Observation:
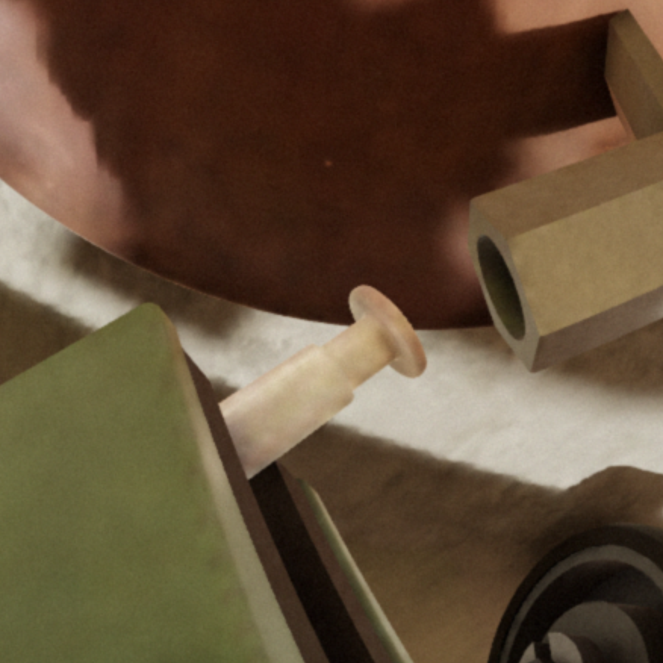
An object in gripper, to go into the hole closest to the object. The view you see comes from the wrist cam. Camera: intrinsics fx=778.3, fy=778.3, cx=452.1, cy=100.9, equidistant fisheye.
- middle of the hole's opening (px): (500, 288)
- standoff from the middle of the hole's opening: 15 mm
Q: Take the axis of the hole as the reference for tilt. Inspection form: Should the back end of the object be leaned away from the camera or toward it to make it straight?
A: The back end should be leaned 14° away from the camera.
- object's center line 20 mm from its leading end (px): (265, 419)
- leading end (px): (394, 326)
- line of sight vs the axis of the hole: 76°
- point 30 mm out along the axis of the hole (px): (281, 363)
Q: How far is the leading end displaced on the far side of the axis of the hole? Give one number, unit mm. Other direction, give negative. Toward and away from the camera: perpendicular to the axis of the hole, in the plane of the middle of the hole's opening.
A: -2
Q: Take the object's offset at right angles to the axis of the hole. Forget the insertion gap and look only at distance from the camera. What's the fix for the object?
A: Move it away from the camera.
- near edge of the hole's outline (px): (514, 282)
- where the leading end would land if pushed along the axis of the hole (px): (504, 287)
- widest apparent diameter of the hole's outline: 114 px
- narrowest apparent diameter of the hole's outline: 28 px
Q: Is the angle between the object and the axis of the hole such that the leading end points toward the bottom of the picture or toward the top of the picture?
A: up
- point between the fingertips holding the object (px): (169, 475)
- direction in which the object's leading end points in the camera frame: [0.72, -0.44, 0.53]
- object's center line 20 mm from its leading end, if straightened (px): (242, 376)
